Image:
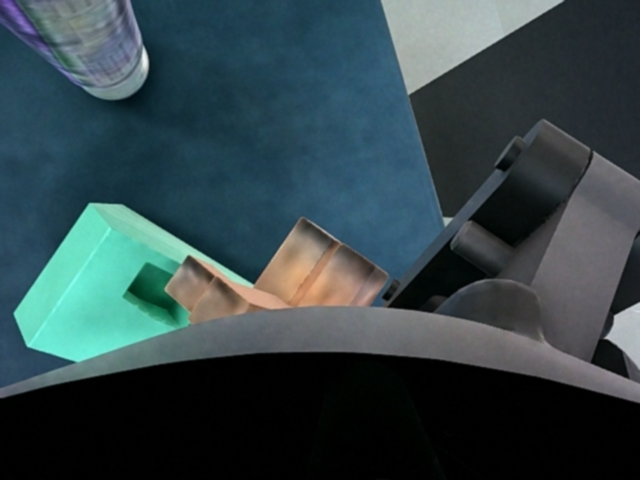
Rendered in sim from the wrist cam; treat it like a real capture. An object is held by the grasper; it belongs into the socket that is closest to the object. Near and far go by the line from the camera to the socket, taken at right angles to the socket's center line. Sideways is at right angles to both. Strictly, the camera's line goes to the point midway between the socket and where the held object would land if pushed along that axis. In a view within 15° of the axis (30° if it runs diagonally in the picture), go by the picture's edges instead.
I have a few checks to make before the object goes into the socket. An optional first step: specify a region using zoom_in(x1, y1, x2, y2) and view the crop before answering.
zoom_in(60, 170, 250, 360)
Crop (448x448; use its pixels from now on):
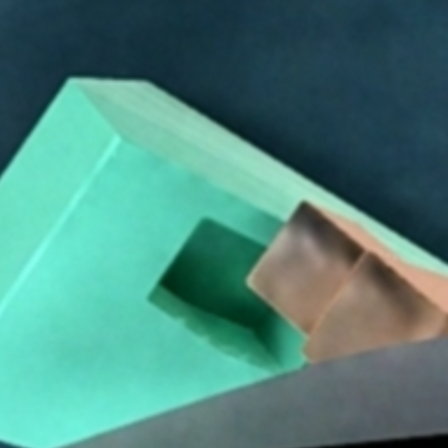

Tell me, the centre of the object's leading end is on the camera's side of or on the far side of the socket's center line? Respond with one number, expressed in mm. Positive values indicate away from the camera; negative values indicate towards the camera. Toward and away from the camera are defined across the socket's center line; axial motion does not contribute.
-2.2

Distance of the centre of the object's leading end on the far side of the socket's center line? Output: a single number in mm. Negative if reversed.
-2.2

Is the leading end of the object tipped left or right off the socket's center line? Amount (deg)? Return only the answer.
left, 5°

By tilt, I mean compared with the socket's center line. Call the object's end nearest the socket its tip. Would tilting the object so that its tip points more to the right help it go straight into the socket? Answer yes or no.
yes

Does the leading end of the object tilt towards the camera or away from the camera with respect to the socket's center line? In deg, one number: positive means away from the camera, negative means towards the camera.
-16

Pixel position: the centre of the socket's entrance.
[249, 302]

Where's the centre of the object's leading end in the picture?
[327, 270]

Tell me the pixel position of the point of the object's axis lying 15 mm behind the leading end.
[395, 328]

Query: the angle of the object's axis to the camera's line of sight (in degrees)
54°

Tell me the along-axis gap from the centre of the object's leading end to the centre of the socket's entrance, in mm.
9.1 mm

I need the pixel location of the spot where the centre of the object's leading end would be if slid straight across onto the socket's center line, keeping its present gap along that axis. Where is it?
[274, 332]

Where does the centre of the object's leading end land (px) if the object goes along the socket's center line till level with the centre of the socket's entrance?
[300, 242]

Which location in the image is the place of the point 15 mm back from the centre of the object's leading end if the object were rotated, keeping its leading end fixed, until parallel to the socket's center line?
[374, 319]

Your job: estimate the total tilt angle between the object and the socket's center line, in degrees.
17°
